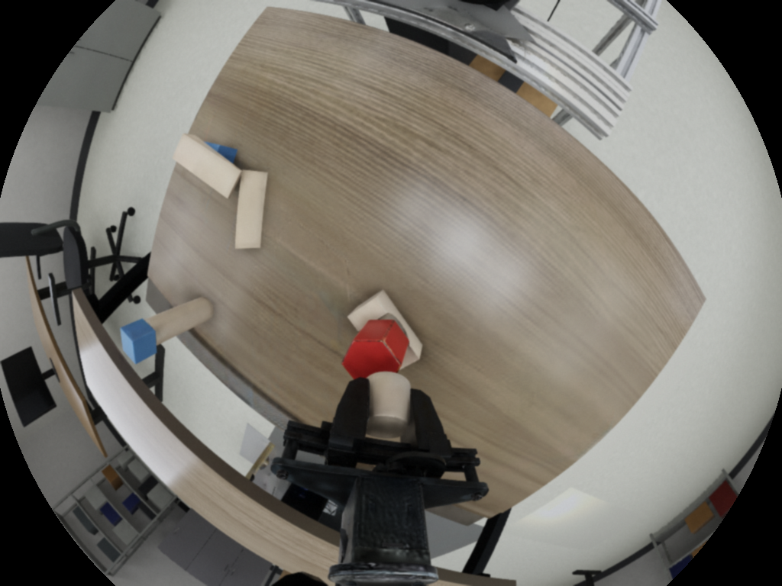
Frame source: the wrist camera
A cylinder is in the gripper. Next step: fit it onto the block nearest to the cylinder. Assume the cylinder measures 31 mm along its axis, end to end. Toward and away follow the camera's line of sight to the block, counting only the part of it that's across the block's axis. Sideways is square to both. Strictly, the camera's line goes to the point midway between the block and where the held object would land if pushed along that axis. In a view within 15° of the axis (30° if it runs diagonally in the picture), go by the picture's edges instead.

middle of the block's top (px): (370, 365)
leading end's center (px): (387, 385)
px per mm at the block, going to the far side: 1.2
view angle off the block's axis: 33°
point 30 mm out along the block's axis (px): (357, 389)
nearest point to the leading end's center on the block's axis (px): (364, 376)
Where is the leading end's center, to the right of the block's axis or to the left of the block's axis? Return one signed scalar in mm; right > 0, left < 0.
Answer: 15.4
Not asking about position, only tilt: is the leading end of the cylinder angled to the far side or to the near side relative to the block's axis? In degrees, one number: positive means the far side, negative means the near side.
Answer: -16
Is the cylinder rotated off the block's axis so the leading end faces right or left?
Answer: left
